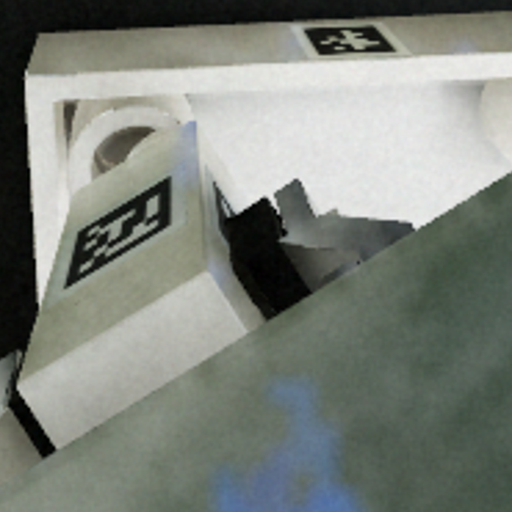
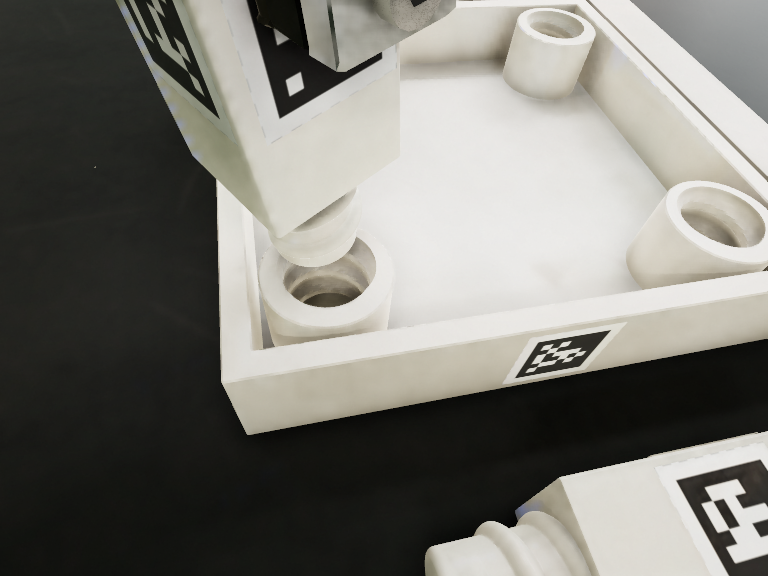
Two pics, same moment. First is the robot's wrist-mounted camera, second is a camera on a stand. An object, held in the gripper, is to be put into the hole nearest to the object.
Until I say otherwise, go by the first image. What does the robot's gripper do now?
Tilt the object's tail end 2.9° right and 6.9° away from the camera, pivoting on its leading end. Shift the object 7.8 mm left and 1.3 mm away from the camera. Then push it straight in.
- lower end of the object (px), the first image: [171, 167]
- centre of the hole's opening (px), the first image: [139, 170]
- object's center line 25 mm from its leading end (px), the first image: [171, 213]
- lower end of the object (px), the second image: [316, 235]
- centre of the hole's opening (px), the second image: [327, 266]
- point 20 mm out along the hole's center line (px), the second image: [324, 205]
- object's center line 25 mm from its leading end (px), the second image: [296, 158]
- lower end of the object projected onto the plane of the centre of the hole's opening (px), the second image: [316, 242]
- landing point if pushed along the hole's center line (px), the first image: [171, 162]
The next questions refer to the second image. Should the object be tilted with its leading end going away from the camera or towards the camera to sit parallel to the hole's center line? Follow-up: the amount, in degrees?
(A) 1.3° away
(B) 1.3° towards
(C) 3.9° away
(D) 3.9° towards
D
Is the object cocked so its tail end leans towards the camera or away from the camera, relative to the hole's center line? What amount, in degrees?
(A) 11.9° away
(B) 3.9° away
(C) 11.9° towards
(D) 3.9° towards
D
